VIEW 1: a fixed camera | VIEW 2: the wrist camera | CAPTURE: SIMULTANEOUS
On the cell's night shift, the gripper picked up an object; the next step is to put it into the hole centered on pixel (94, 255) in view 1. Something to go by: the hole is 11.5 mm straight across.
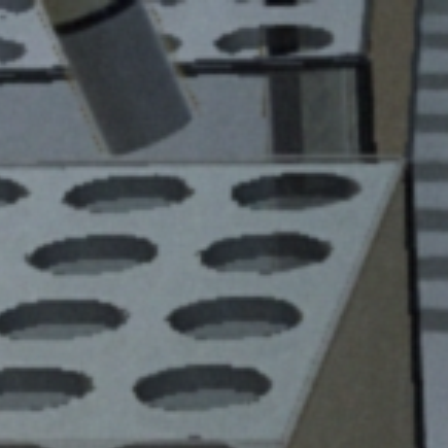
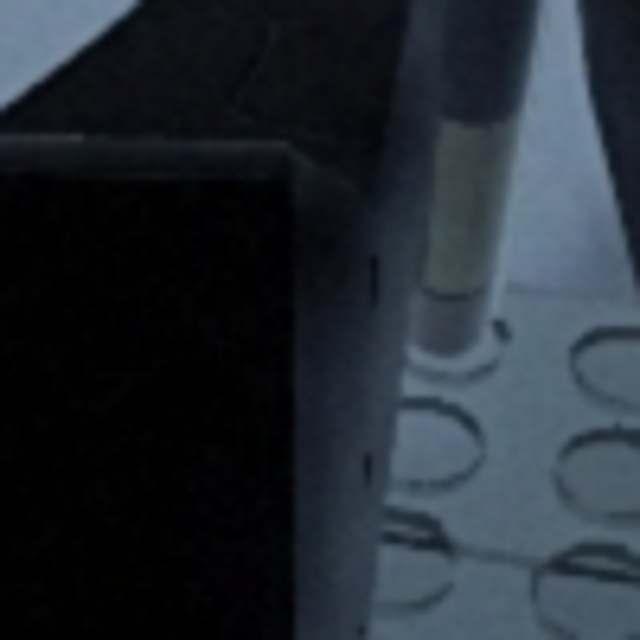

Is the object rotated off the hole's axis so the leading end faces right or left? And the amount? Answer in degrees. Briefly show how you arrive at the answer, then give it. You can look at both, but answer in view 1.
Leading end at x=151, y=135
10 mm back along its center line: x=106, y=34
If it were straight, that would be at x=145, y=25
The difference has a component of 39.3 px left
At about 11.31 px/mm, that's 39.3 / 11.31 = 3.5 mm
Its top leans asin(3.5 / 10) = 20° that way, so its leading end points right
=> 20° right
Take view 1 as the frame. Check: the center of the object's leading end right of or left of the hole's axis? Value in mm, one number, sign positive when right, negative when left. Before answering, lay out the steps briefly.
Leading end at x=151, y=135, hole at x=94, y=255
Gap along the axis ≈ 11.1 mm
Pushed straight in, it lands at x=158, y=255
Its miss has a component of 64.6 px right
Scale that way ≈ 11.17 px/mm
Offset = 64.6 / 11.17 = 5.8 mm
=> 5.8
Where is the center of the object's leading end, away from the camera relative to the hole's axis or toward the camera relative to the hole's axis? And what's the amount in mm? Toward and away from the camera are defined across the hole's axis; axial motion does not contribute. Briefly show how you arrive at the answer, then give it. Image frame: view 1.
View 1: leading end at x=151, y=135, hole at x=94, y=255
View 2: leading end at x=444, y=318, hole at x=422, y=439
Let g be the gap along the axis, d the offset away from view 1's camera, and s the offset to the right in view 1
s ≈ 5.8 mm
In view 1 it looks 10.4 mm out along the axis: 0.96 g + 0.28 d = 10.4
In view 2 it looks 0.4 mm across the axis (right is positive): -0.99 d - 0.11 s = 0.4
Solving: g = 11.1 mm, d = -1.0 mm
=> 1.0 mm toward
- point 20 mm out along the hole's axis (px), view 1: x=80, y=39
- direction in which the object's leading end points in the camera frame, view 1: [0.41, 0.88, 0.26]
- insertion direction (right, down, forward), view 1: [0.07, 0.94, 0.33]
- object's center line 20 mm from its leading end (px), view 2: x=458, y=216
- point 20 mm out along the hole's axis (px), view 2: x=444, y=290
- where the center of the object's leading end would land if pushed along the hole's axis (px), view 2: x=433, y=397
